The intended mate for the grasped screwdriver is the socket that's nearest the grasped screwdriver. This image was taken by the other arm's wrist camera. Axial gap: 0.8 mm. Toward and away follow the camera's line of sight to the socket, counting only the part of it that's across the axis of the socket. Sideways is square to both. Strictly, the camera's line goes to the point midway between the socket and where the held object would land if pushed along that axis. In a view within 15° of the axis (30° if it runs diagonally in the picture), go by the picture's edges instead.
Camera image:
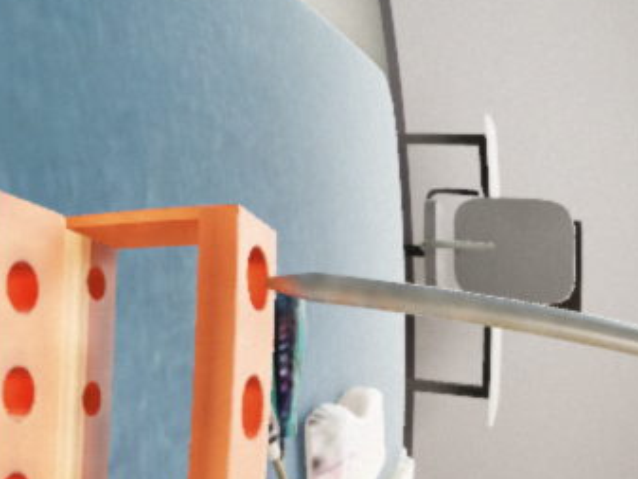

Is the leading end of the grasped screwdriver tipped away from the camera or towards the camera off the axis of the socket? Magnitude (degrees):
13° towards
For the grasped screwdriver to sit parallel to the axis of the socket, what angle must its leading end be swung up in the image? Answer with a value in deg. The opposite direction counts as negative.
-5
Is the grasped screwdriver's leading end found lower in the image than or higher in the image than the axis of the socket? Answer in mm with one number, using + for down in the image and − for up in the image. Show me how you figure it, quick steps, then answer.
Leading end at (265, 282), socket at (258, 278)
Gap along the axis ≈ 0.8 mm
Pushed straight in, it lands at (261, 282)
Its miss has a component of 4.2 px down in the image
Scale that way ≈ 5.14 px/mm
Offset = 4.2 / 5.14 = 0.8 mm
Answer: 0.8
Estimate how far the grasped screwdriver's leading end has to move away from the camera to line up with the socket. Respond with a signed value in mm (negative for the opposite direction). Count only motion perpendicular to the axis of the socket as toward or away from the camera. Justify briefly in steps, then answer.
Leading end at (265, 282), socket at (258, 278)
Gap along the axis ≈ 0.8 mm
Pushed straight in, it lands at (261, 282)
Its miss has a component of 2.6 px away from the camera
Scale that way ≈ 1.67 px/mm
Offset = 2.6 / 1.67 = 1.6 mm
Answer: -1.6
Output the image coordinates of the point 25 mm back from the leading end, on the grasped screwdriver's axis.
(394, 296)
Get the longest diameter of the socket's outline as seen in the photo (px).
64
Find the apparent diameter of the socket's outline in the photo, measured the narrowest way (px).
21
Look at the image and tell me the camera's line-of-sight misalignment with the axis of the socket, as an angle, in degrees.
71
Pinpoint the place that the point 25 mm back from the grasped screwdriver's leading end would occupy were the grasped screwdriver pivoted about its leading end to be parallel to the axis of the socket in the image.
(393, 286)
